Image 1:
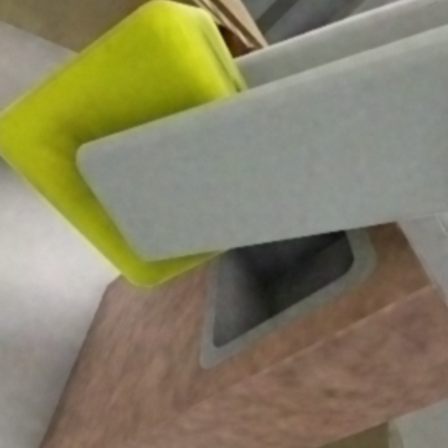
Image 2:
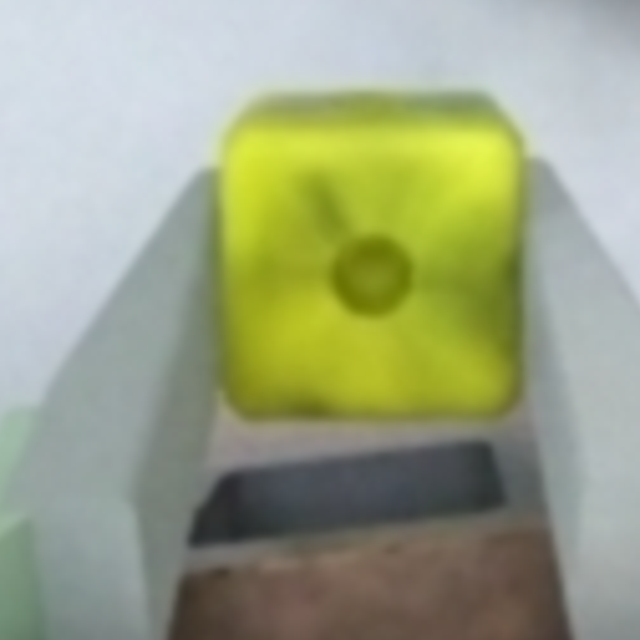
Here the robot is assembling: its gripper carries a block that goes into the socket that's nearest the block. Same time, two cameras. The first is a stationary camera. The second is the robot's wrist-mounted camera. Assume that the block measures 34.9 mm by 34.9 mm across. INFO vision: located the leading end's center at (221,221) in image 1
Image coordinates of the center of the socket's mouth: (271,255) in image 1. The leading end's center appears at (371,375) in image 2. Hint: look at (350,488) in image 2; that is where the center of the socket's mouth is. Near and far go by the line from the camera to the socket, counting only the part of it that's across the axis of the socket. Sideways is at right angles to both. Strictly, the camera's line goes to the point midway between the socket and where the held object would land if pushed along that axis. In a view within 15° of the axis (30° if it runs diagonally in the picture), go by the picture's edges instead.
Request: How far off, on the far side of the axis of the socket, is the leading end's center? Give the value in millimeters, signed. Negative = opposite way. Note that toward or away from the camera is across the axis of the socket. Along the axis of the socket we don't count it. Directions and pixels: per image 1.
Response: 5.4

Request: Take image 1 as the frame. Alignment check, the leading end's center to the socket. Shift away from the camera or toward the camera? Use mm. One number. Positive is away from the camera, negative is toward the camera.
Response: -5.4

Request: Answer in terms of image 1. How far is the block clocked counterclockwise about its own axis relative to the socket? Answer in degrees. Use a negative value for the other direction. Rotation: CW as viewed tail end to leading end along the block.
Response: 2

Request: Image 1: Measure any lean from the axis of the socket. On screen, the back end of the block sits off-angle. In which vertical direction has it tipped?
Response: Up

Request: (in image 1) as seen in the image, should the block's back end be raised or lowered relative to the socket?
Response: it should be lowered.

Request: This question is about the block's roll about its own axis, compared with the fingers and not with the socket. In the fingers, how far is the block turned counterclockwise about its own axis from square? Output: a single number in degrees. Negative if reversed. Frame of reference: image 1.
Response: 2
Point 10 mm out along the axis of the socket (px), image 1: (242,228)
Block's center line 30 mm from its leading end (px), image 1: (126,86)
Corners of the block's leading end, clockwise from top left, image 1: (177,220), (284,162), (292,224), (141,297)
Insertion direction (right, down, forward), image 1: [0.61, 0.53, 0.59]
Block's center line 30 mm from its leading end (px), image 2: (372,142)
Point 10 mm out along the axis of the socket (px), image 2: (341,405)
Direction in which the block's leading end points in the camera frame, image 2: [-0.01, 1.00, 0.08]
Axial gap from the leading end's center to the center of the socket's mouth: 12.5 mm
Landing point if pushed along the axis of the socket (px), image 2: (383,476)
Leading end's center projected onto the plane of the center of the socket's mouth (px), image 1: (258,254)
